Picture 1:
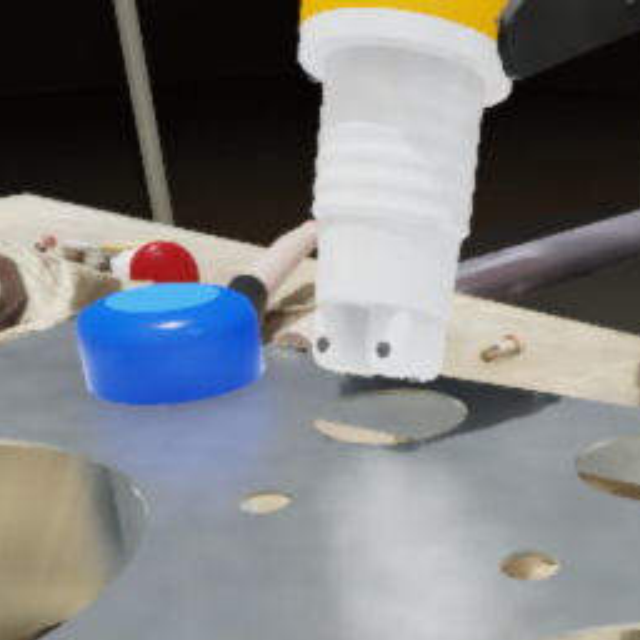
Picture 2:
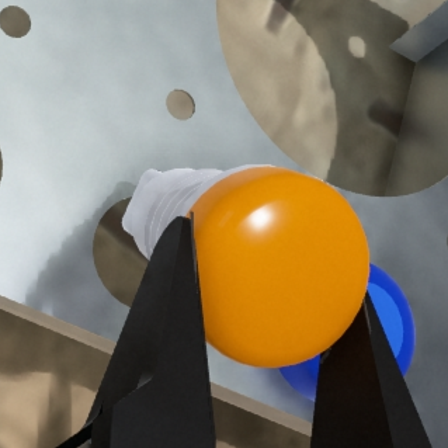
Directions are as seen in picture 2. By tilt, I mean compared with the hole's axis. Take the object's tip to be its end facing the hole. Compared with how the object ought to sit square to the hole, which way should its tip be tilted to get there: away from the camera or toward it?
Toward it
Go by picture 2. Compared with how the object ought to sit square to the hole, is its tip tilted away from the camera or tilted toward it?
Away from the camera
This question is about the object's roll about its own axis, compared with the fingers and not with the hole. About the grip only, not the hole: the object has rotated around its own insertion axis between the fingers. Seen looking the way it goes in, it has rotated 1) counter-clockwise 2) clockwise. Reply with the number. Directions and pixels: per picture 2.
2
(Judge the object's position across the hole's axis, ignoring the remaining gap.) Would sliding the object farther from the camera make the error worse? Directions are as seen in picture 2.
Yes
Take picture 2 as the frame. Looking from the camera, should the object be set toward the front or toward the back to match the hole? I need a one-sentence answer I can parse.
It should be set toward the front.
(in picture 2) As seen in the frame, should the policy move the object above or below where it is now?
Below
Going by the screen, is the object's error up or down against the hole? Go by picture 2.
The error is up on the screen.
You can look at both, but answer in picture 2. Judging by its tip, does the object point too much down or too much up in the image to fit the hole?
up
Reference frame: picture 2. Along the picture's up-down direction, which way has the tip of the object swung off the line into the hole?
Upward
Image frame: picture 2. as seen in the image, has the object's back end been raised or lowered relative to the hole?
it's been lowered.
